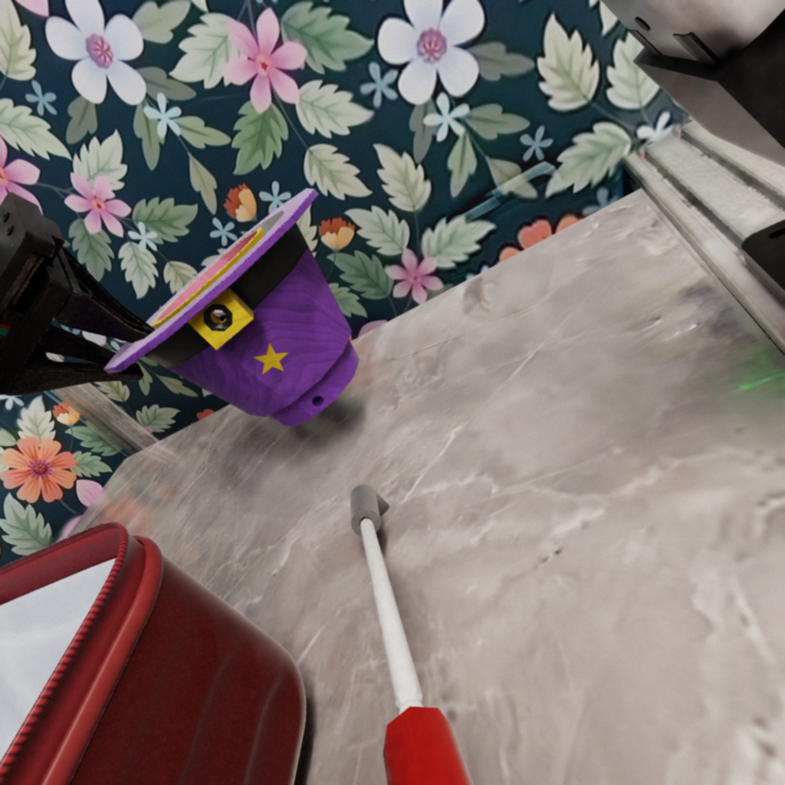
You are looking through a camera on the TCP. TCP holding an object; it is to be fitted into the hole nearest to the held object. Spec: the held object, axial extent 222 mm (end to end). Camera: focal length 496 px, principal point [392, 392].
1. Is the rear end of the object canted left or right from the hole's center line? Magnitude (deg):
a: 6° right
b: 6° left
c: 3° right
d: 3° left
c
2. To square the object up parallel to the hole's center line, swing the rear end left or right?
left
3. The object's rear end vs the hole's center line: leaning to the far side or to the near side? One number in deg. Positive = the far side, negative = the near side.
-7
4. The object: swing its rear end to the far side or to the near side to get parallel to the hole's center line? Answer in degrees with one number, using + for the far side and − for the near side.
7
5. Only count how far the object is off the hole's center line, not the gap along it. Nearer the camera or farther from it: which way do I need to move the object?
Farther from it.
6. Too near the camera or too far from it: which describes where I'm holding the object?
Too near the camera.
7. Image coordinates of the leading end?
[365, 520]
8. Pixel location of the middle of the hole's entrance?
[365, 523]
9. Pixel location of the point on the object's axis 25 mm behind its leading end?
[369, 536]
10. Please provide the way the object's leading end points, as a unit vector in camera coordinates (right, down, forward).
[-0.13, -0.04, 0.99]
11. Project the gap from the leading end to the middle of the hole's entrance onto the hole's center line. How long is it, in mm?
2.0 mm
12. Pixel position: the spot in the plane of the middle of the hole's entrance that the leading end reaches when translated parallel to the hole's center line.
[365, 518]
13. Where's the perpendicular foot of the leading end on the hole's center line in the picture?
[366, 525]
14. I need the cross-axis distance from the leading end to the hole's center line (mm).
2.6
